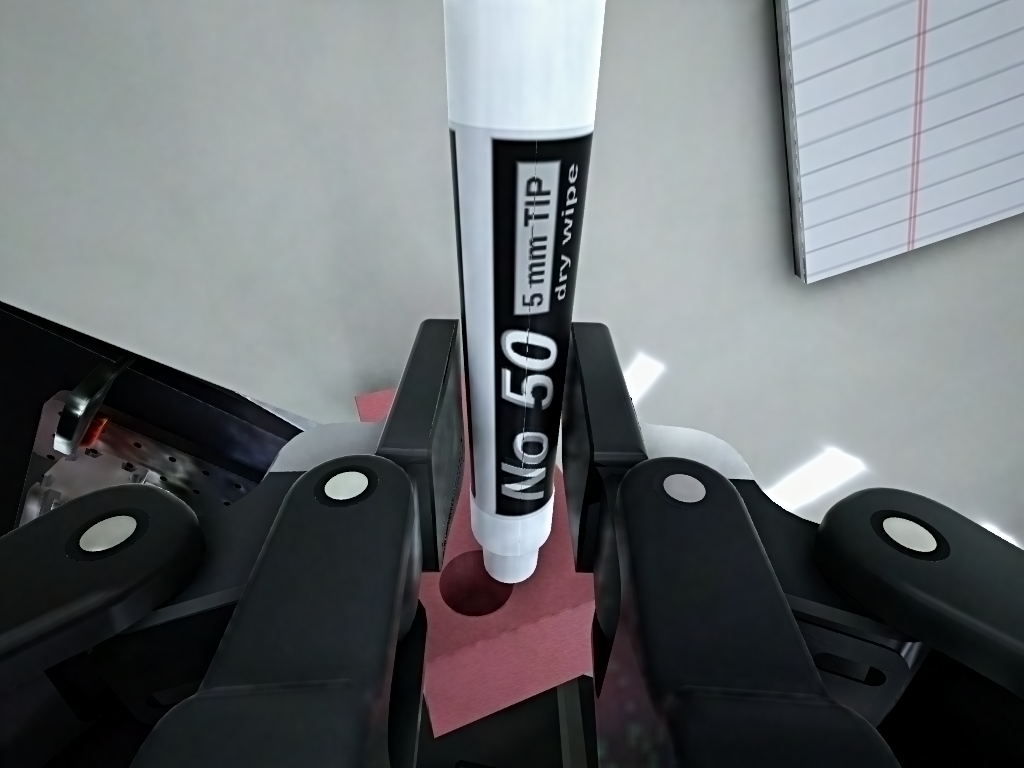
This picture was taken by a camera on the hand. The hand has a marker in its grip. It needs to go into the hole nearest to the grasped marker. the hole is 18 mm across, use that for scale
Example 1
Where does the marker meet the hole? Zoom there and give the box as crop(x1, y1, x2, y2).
crop(350, 350, 690, 690)
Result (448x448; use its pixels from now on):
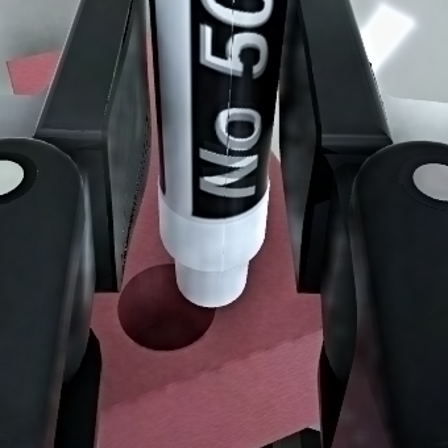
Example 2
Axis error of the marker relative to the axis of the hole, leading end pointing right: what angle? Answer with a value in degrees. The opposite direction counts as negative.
-1
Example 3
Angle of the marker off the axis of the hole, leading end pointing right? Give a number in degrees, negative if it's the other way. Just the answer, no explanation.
-1
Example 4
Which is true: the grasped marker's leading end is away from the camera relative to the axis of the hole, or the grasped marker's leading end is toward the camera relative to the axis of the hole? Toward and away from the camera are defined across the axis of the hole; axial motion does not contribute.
toward
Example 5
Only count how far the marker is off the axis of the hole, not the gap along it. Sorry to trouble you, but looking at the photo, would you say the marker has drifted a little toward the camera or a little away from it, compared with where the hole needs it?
toward
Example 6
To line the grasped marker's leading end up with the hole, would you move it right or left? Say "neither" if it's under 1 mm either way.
left
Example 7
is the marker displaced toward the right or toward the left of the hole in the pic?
toward the right
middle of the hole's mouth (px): (166, 304)
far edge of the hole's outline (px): (167, 263)
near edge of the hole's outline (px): (166, 351)
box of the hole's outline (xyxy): [117, 263, 215, 350]
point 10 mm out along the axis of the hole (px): (165, 270)
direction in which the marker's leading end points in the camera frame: [-0.02, 0.82, 0.57]
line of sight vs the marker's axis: 36°
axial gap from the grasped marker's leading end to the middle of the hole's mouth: 0.012 m
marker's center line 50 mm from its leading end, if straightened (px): (212, 33)
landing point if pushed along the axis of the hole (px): (211, 316)
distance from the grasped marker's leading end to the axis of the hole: 0.008 m
